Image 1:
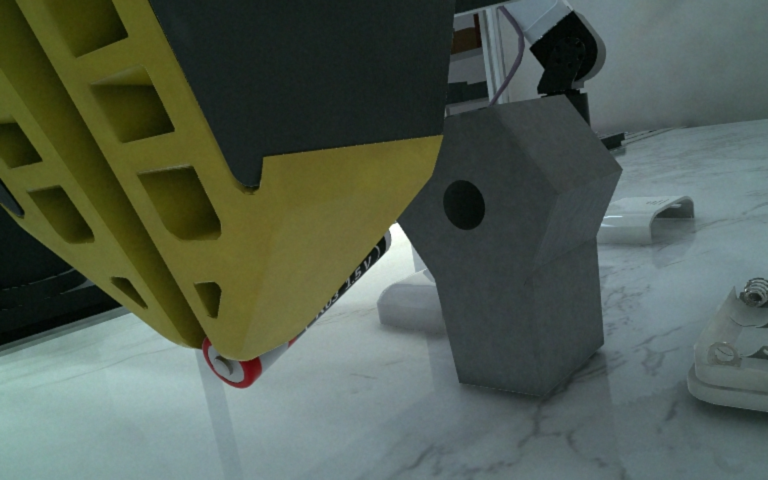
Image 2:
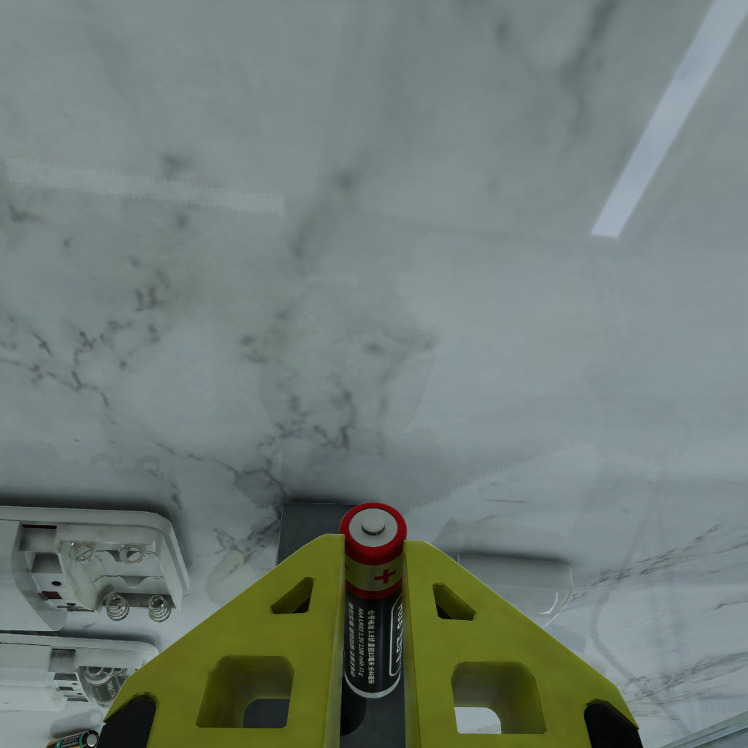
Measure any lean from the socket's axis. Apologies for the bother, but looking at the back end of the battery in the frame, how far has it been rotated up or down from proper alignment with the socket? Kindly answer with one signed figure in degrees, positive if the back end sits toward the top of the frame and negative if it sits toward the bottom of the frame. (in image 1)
-16°
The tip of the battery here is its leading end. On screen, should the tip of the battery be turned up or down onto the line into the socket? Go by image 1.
down
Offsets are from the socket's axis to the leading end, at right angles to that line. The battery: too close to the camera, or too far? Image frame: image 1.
Too far
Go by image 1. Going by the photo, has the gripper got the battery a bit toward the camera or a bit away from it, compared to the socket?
A bit away from the camera, 3.0 mm.
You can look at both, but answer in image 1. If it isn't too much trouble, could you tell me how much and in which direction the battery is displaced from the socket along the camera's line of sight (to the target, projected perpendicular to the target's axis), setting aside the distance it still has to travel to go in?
3.0 mm away from the camera
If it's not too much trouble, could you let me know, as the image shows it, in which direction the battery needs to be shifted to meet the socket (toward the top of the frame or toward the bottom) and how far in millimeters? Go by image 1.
Toward the bottom of the frame, 0.9 mm
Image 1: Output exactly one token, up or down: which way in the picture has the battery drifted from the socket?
up
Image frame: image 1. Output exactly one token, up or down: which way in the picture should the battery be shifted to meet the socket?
down
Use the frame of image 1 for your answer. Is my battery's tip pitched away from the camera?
Yes.
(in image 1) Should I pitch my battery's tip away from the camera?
No.
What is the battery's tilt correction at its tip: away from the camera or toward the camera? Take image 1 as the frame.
The tip needs 5° toward the camera.
